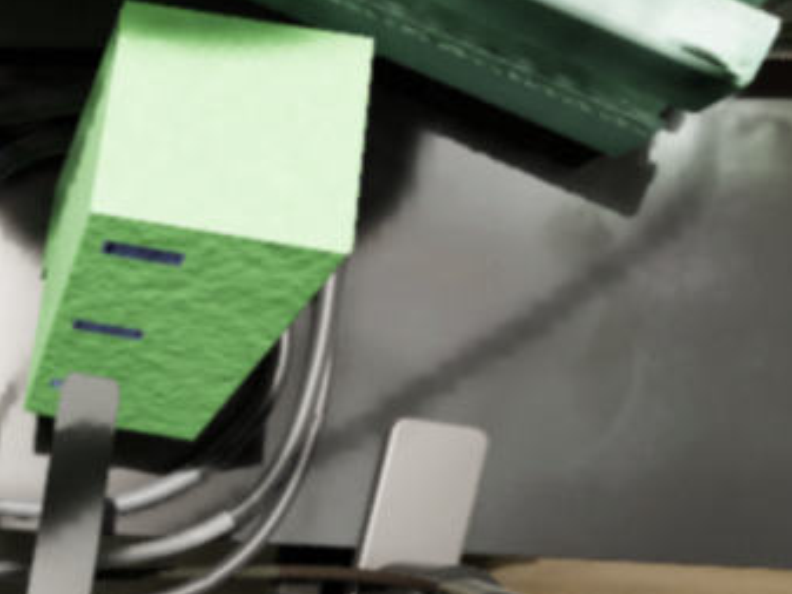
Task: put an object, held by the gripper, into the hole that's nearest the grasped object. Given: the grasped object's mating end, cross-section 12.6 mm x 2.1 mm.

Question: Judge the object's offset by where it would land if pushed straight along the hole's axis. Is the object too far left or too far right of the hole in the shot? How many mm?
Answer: Left, 1.5 mm
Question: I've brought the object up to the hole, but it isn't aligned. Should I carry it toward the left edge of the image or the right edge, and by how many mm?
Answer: The right edge, 1.5 mm
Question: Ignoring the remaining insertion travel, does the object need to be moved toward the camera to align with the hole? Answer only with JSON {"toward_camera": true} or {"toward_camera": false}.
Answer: {"toward_camera": false}
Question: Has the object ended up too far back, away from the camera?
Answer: No
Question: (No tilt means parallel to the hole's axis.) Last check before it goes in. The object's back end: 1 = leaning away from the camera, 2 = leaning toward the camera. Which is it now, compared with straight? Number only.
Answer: 1
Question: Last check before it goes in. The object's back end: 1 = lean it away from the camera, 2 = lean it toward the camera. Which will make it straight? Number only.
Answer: 2
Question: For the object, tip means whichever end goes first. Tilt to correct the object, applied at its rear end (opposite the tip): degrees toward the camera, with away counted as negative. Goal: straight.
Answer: 3.4°
